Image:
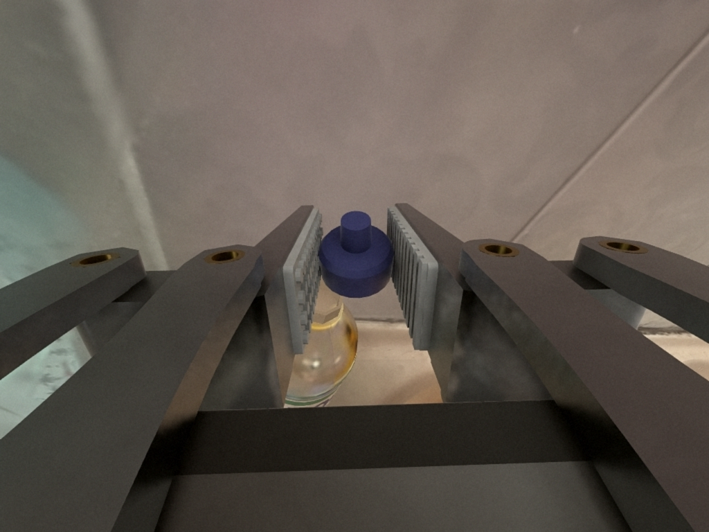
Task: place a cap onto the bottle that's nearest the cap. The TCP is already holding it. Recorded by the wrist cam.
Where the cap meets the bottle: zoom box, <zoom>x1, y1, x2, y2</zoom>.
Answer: <zoom>230, 190, 400, 360</zoom>
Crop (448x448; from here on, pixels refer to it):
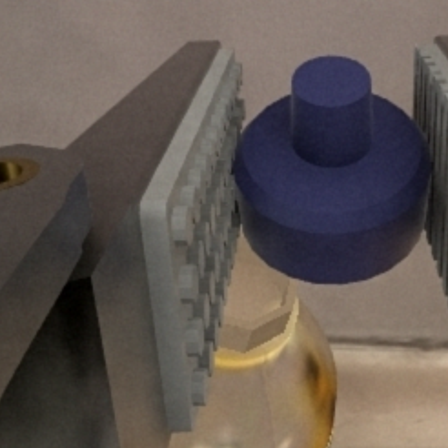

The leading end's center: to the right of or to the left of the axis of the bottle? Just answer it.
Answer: Right

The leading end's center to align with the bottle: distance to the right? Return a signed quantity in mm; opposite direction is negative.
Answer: -9.4

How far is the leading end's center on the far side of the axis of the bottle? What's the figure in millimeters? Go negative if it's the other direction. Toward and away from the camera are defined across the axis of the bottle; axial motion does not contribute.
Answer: -1.4

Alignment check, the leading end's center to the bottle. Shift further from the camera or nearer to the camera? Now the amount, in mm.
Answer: Further, 1.4 mm

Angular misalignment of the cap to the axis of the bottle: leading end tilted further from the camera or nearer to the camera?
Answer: Further

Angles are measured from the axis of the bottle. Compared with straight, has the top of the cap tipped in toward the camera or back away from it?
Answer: It has tipped 4 degrees in toward the camera.

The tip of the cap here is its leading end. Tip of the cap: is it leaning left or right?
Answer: Right.

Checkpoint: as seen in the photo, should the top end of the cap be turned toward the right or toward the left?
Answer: right

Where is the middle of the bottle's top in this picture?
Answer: [241, 275]

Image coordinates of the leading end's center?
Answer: [332, 208]

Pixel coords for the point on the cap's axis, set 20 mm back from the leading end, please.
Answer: [331, 93]

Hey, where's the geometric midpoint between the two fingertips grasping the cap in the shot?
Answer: [329, 124]

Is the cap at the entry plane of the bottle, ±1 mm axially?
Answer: No

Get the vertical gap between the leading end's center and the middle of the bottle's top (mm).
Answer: 22.8 mm

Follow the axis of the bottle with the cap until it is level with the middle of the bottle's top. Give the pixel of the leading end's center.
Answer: [295, 301]

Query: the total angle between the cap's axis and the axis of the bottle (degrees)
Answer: 15°
